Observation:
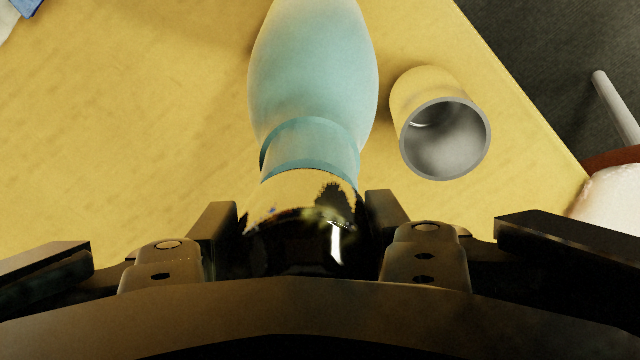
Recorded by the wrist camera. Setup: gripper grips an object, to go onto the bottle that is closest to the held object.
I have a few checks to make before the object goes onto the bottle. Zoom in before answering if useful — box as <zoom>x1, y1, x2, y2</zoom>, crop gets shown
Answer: <zoom>180, 60, 420, 300</zoom>
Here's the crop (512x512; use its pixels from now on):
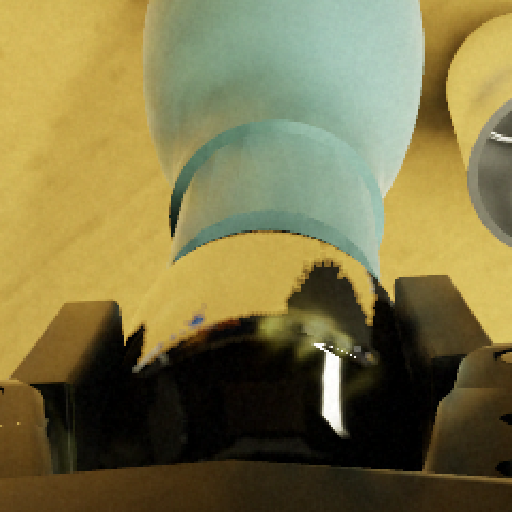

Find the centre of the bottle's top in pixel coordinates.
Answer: (271, 312)

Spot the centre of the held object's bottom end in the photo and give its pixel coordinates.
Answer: (268, 357)

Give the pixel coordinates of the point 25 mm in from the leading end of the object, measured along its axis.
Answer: (262, 443)

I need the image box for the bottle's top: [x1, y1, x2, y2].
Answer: [159, 211, 382, 405]

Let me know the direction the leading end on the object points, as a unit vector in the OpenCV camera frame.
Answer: [0.00, -0.31, 0.95]

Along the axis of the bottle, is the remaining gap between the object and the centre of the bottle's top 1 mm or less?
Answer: no

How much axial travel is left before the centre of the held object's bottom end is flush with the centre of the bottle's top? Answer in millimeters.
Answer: 12.6 mm

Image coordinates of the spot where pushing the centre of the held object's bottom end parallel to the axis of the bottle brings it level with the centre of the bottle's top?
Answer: (270, 311)

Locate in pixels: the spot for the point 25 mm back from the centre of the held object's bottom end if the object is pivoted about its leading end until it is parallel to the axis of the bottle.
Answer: (263, 472)

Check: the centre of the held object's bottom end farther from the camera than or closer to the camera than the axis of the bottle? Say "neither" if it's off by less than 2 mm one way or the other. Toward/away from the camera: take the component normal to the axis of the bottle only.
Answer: neither

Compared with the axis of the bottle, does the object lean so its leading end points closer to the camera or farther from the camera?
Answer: farther

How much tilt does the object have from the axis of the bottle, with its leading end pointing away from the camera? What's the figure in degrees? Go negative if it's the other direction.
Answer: 9
